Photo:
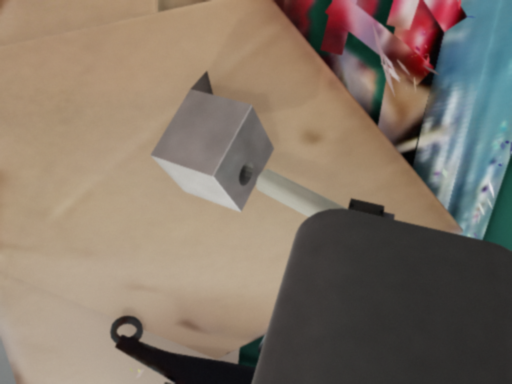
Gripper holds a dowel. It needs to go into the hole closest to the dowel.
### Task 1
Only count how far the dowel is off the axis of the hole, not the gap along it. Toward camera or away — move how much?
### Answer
5 mm toward the camera.

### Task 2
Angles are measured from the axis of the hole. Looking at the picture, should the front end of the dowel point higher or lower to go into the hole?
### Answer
lower

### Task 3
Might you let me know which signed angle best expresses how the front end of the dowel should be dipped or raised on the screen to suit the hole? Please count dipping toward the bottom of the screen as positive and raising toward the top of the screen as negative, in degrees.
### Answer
+8°
